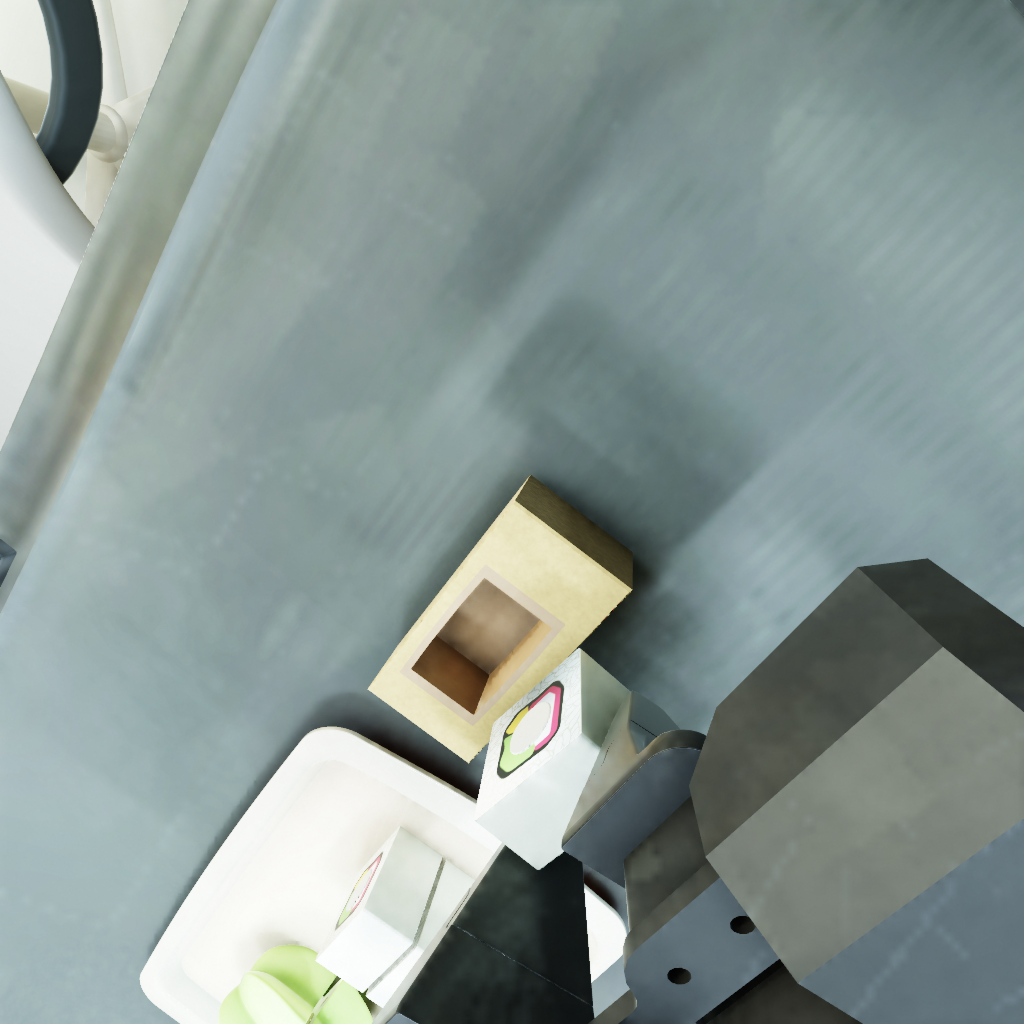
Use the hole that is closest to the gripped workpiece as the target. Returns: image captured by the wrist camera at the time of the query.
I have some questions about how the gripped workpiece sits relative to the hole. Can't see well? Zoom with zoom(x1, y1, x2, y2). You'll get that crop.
zoom(310, 420, 810, 920)
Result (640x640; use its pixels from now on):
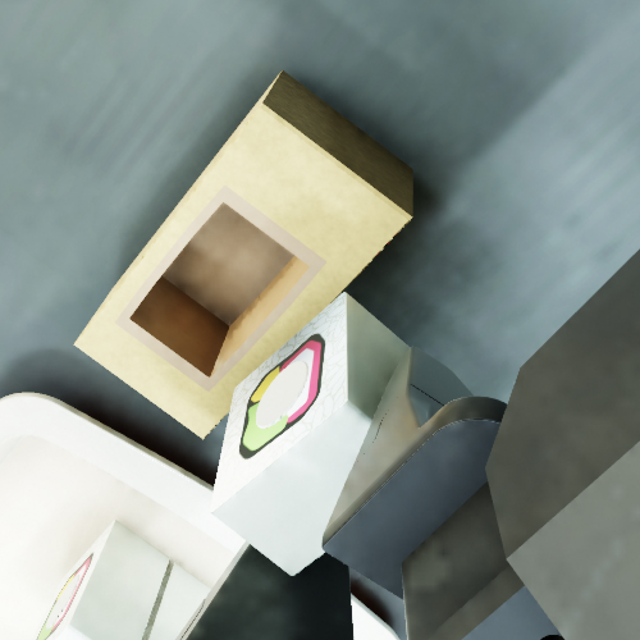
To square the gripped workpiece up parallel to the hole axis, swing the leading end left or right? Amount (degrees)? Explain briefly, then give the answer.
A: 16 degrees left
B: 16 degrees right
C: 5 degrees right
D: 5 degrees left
Leading end at (322, 369)
30 mm back along its center line: (318, 465)
If it were straight, that would be at (305, 463)
The difference has a component of 12.8 px right
At about 5.22 px/mm, that's 12.8 / 5.22 = 2.5 mm
Its tail end leans asin(2.5 / 30) = 5° that way, so its leading end points left
=> C
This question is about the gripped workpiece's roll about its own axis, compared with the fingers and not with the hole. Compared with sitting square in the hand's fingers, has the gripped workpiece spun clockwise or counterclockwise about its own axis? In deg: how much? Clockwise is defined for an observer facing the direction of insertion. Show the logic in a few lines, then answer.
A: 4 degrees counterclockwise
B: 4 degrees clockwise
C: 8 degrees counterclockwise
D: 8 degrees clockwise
Across its leading end, its midline runs from (288, 340) to (355, 397)
Square in the fingers, that would run from (284, 344) to (359, 393)
So it's rolled about 8° clockwise
=> D
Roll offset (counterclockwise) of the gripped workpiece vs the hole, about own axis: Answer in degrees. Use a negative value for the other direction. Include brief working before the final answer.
Across its leading end, its midline runs from (288, 340) to (355, 397)
Matched to the hole, that would run from (285, 343) to (358, 394)
So it's rolled about 6° clockwise
=> -6
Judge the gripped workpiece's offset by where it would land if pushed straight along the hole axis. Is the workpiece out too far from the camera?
Yes
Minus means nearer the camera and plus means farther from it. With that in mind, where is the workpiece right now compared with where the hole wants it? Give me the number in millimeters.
+8.0 mm
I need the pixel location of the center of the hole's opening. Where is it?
(216, 293)
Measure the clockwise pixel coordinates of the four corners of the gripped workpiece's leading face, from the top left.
(234, 388), (345, 289), (414, 349), (300, 442)
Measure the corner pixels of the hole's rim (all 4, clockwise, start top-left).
(221, 200), (311, 267), (210, 379), (127, 317)
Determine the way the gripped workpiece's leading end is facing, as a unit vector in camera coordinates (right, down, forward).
[0.10, -0.32, 0.94]
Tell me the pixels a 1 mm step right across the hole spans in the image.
4.3
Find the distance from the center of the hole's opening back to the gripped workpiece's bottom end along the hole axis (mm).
3.5 mm
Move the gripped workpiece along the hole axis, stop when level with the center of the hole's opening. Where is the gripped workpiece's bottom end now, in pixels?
(323, 359)
